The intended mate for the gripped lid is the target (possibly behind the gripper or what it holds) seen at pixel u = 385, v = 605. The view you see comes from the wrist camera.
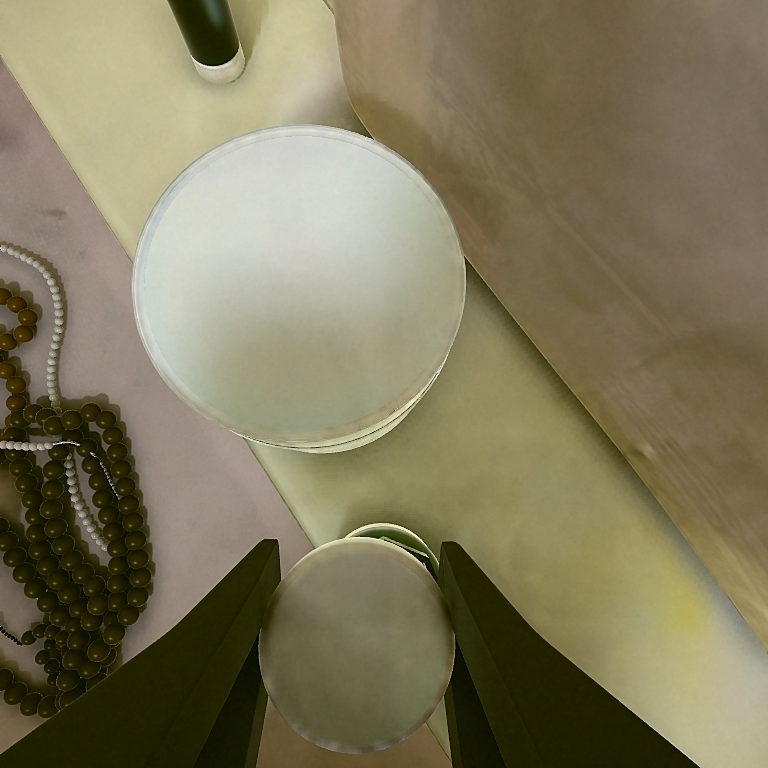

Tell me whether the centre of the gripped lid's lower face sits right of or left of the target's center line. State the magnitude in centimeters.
0.6 cm left

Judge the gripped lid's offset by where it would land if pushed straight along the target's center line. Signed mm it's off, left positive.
6 mm

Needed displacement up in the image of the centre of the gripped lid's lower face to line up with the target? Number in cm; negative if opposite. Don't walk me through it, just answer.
0.0

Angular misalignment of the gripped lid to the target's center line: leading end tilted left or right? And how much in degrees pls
1 degree right

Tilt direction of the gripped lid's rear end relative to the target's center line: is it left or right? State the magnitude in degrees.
1 degree left

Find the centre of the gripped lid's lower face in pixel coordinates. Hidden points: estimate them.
(358, 631)

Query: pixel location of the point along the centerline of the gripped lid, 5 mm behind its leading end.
(357, 639)

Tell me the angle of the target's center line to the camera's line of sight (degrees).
13

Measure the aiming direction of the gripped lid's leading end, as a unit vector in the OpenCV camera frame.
[-0.02, 0.19, 0.98]

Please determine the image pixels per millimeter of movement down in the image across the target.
4.9

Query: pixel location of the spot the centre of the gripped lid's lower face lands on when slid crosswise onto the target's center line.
(389, 633)

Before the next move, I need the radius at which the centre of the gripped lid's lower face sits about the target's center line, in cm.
0.6
